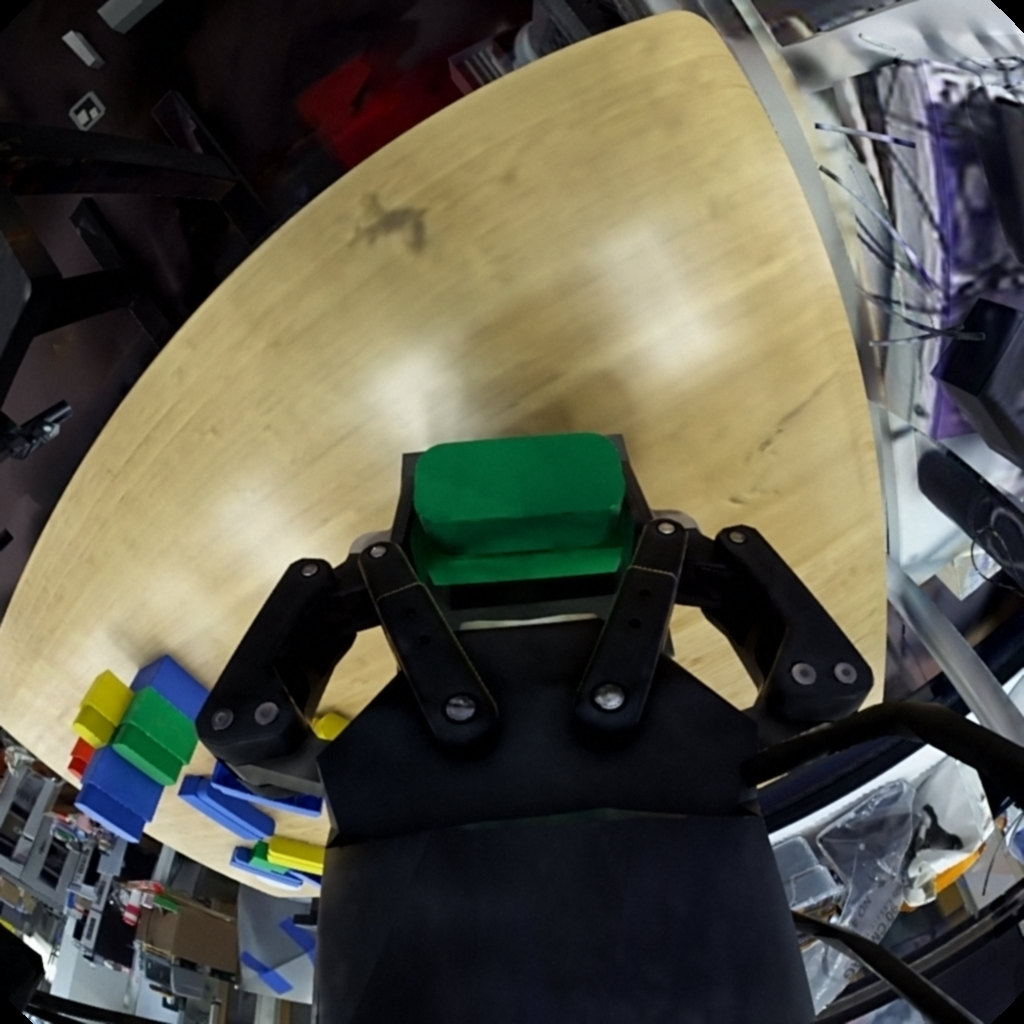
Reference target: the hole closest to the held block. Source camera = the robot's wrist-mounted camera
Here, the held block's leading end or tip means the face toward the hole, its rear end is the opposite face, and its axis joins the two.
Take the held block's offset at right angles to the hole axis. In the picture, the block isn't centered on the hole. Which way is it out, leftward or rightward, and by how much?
Leftward, 2.9 mm
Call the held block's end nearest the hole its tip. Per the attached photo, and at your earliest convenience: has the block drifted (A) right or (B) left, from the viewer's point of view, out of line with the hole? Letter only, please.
B
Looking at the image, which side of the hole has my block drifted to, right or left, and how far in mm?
Left, 2.9 mm
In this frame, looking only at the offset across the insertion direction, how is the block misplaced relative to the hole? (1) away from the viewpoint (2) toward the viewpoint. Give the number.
1
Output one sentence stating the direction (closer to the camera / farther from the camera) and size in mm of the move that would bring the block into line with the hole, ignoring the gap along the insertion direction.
Move it 1.2 mm closer to the camera.
